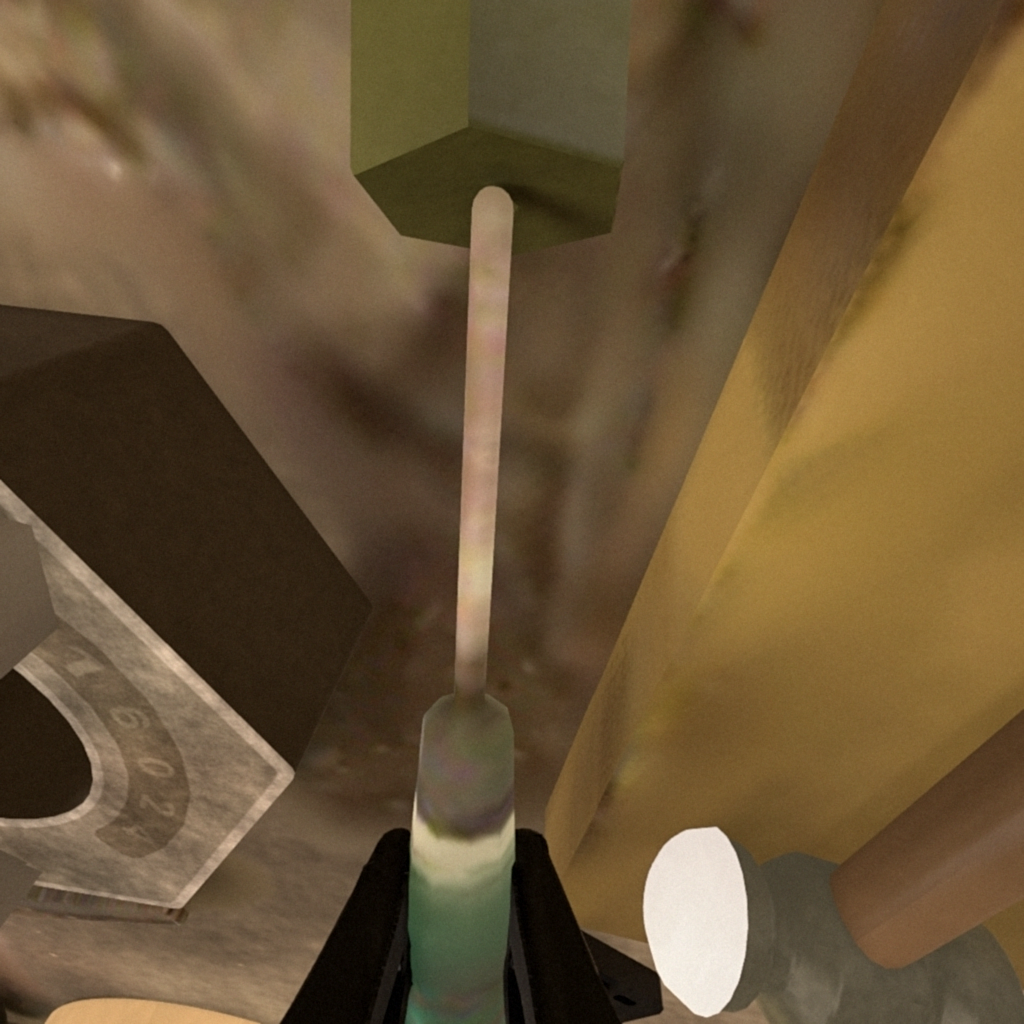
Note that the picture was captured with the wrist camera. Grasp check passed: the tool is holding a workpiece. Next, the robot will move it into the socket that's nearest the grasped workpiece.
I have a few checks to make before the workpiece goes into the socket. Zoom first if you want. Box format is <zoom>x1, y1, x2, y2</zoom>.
<zoom>200, 30, 730, 560</zoom>
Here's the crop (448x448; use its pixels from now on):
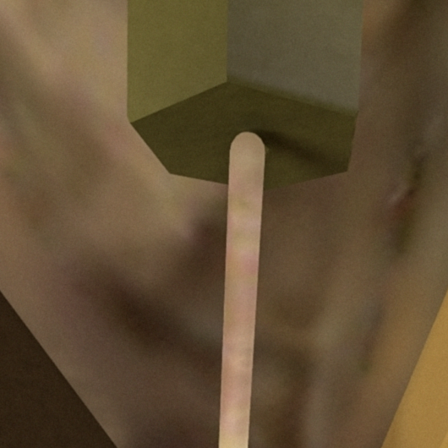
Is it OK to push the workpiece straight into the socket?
No. Swing the workpiece's tail end 14 degrees nearer to the camera, pivoting on its leading end. Move the workpiece 5.6 mm further from the camera. Then push it straight in.
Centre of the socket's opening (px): (249, 149)
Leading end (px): (248, 132)
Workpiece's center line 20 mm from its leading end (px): (239, 312)
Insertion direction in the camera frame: [0.03, -0.99, -0.10]
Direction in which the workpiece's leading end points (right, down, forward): [0.07, -0.94, -0.33]
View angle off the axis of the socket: 67 degrees
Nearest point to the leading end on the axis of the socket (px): (249, 154)
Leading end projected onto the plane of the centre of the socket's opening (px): (248, 127)
